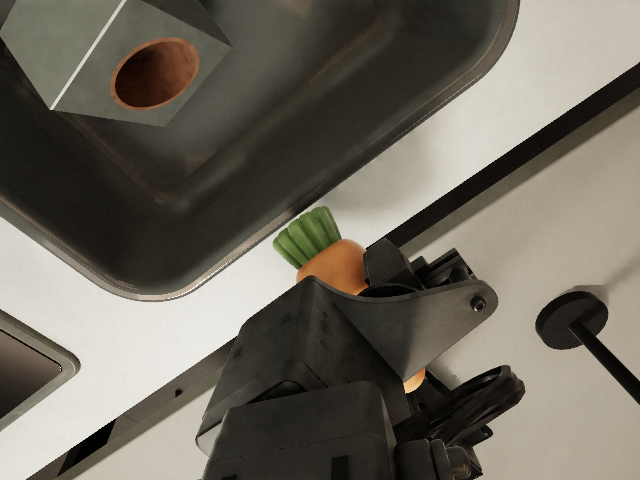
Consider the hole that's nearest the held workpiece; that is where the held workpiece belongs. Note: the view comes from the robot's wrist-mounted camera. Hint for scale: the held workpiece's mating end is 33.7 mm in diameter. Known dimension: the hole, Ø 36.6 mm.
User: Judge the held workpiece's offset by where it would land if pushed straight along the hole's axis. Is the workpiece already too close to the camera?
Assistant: No

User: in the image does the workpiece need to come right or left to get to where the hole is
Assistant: left
